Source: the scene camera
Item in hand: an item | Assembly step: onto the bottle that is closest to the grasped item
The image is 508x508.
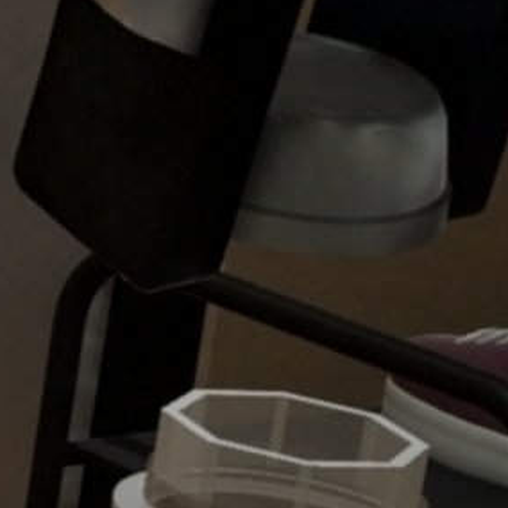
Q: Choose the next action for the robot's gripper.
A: Tilt the item's top 10° away from the camera, pivoting on its leading end. Move the item 4.6 mm right and 3.3 mm toward the camera. Then slide it straight on.
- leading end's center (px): (283, 191)
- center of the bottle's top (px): (295, 426)
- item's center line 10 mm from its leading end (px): (301, 90)
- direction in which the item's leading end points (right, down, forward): [-0.10, 0.91, 0.40]
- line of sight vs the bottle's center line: 75°
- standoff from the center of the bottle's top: 21.1 mm
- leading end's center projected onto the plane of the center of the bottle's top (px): (247, 409)
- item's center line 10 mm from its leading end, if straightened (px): (300, 85)
